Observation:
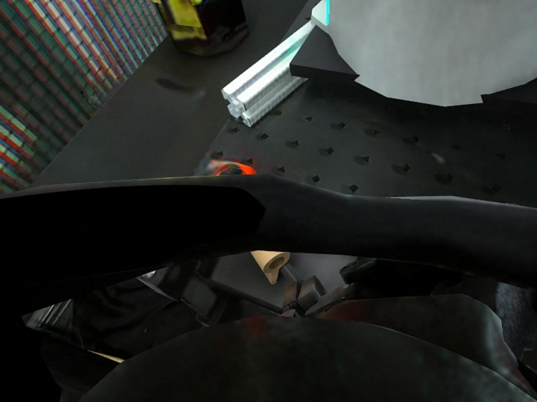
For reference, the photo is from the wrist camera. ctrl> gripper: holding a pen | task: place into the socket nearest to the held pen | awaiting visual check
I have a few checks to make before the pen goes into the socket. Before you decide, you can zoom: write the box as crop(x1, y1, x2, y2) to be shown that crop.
crop(230, 220, 330, 320)
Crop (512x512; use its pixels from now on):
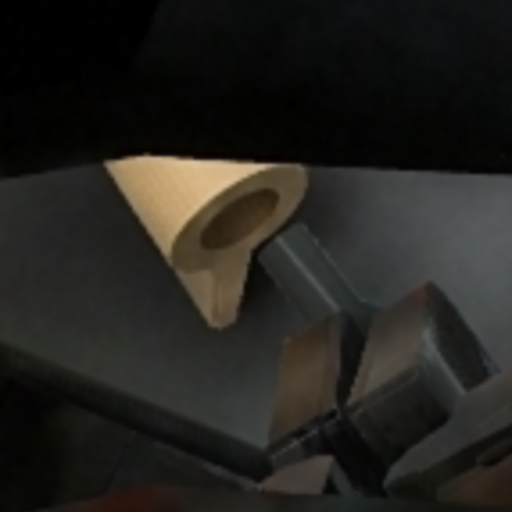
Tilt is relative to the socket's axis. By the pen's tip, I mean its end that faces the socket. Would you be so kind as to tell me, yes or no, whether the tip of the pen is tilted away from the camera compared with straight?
No
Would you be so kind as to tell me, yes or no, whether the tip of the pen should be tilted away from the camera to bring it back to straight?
Yes
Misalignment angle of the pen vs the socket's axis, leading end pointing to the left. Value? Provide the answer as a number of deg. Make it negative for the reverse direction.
1.9
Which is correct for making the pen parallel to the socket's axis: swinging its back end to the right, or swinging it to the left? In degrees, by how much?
left, 1.9 degrees
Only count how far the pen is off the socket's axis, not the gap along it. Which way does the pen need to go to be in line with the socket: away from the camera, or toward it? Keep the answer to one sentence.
It needs to go away from the camera.
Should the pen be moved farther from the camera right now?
Yes
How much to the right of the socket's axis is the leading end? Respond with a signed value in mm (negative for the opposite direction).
2.3
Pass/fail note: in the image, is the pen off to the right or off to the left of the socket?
Off to the right
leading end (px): (279, 239)
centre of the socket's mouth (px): (239, 219)
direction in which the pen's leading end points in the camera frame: [-0.59, -0.74, 0.33]
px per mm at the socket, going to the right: 9.3
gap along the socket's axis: 5.9 mm
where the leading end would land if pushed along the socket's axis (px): (250, 197)
